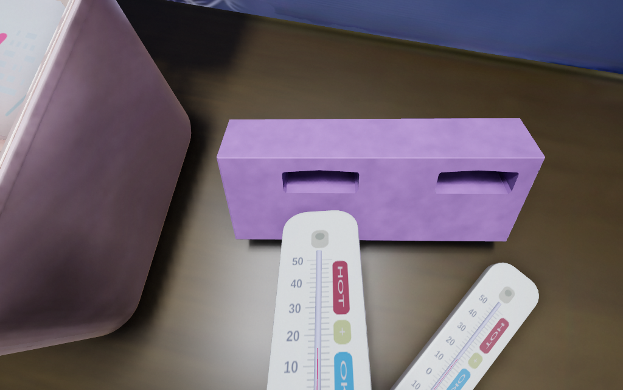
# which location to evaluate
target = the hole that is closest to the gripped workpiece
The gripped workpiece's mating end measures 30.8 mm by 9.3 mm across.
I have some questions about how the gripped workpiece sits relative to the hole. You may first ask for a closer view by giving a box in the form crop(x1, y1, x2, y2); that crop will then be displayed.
crop(190, 100, 480, 390)
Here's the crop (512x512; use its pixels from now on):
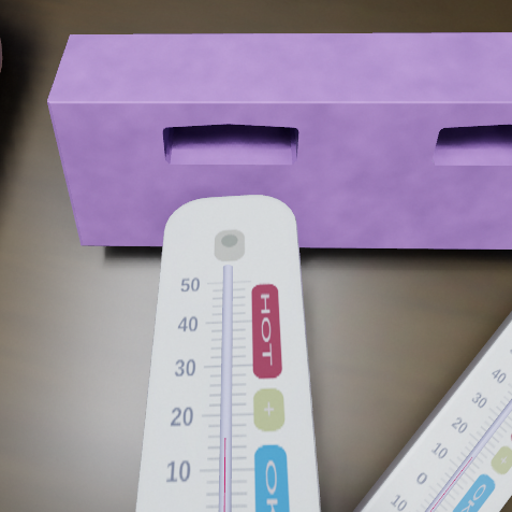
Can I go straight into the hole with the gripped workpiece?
No. Twist the gripped workpiece 4.8 degrees clockwise, as seen from its tail end. Then push it straight in.
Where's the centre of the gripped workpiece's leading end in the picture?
(231, 206)
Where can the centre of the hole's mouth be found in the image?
(230, 144)
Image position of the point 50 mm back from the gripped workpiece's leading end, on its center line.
(230, 394)
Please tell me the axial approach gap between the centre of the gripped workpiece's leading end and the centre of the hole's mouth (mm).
22.5 mm
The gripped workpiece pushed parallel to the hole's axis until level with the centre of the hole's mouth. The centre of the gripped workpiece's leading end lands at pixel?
(233, 146)
